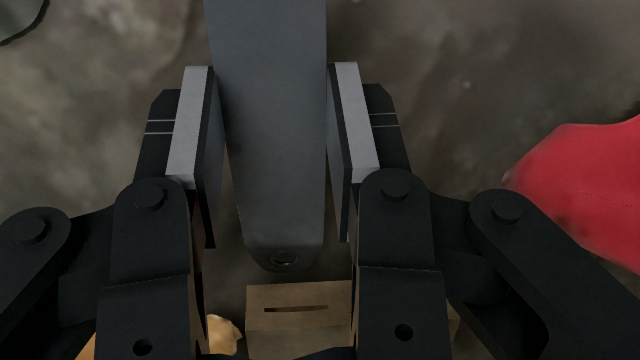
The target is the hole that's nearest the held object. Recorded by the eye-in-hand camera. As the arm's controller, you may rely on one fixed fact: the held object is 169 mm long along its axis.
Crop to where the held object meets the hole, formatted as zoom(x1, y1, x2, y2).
zoom(160, 100, 420, 360)
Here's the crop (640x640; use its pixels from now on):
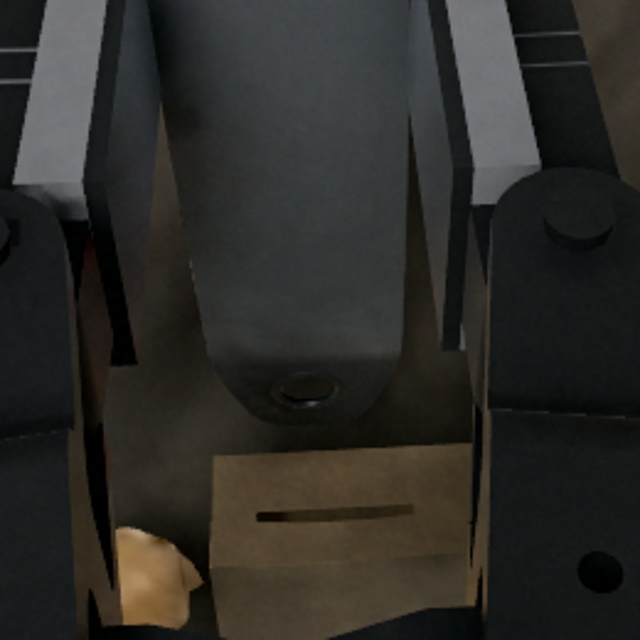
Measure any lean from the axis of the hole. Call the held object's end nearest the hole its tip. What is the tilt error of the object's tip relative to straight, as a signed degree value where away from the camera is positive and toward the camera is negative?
+8.5°
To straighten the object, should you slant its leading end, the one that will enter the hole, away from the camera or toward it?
toward
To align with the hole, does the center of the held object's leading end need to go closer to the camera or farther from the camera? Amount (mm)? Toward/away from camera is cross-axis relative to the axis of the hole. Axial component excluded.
12.3 mm closer
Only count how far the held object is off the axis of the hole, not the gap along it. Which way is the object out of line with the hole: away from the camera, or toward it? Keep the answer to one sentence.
It is out of line away from the camera.
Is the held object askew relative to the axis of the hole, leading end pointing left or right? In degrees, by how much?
0.6° right
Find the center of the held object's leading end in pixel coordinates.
(311,423)
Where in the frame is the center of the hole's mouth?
(335,514)
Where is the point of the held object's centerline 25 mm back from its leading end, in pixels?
(304,336)
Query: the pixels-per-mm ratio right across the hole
7.0
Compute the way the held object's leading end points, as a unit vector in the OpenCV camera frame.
[-0.01, 0.59, 0.81]
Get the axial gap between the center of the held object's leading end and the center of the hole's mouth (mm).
5.3
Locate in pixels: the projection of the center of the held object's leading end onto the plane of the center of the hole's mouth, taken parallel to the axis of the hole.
(312,444)
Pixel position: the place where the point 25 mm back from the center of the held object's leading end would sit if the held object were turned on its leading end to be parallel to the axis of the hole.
(305,313)
